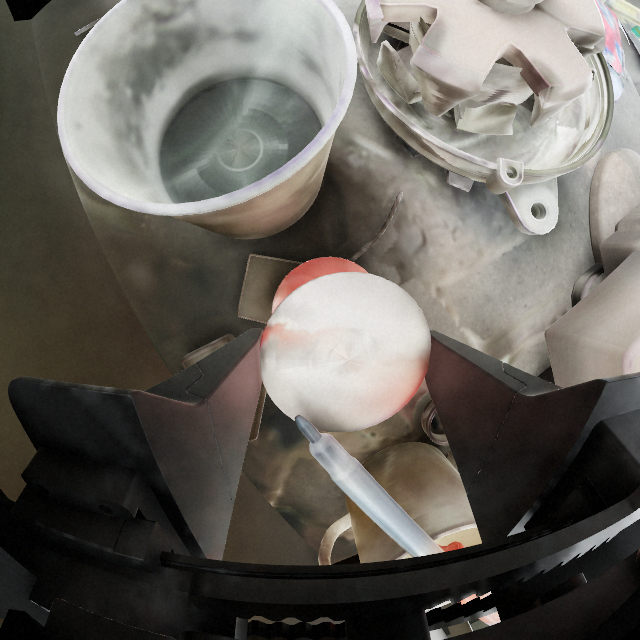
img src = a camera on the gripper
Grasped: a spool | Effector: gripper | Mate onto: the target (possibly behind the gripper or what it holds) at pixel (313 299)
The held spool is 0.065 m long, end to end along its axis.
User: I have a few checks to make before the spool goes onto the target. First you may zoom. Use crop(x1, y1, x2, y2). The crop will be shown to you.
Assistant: crop(150, 160, 420, 430)
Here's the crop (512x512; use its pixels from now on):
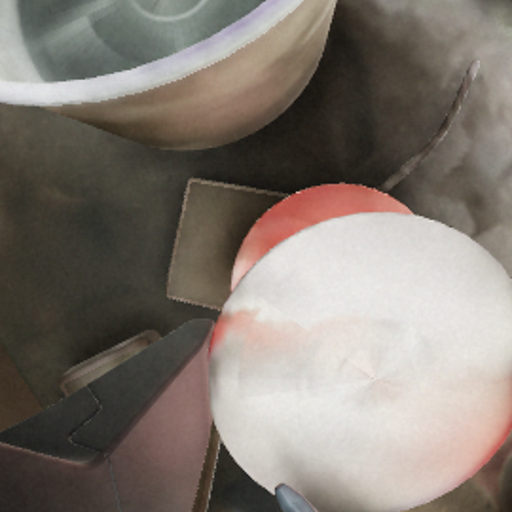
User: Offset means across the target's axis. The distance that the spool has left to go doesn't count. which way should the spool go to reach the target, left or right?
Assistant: left
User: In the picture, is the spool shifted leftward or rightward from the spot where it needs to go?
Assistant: It's shifted rightward.
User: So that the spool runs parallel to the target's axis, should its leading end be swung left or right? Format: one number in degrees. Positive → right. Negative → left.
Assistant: -1
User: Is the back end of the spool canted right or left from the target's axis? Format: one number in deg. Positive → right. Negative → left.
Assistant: -1
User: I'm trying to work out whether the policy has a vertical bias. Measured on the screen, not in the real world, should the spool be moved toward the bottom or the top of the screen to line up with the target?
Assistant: Top
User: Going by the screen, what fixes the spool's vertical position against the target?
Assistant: Bring it higher
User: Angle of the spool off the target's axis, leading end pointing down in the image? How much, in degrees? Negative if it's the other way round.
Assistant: -5
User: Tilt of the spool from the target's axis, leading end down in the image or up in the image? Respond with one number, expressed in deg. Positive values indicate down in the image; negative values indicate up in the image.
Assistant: -5
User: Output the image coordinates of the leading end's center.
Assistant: (336, 287)
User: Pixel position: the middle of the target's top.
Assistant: (309, 263)
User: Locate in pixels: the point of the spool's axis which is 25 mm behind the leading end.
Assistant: (346, 313)
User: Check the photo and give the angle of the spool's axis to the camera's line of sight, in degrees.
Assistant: 15°
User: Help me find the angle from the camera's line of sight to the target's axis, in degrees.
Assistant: 7°
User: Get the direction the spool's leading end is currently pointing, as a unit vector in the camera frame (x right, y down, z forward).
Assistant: [-0.06, -0.26, 0.96]
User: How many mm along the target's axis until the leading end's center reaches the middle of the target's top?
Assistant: Can't tell exactly when looking along the axis: about 2 to 20 mm. A look from the side would settle it.
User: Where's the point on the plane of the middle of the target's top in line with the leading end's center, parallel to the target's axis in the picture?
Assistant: (333, 282)
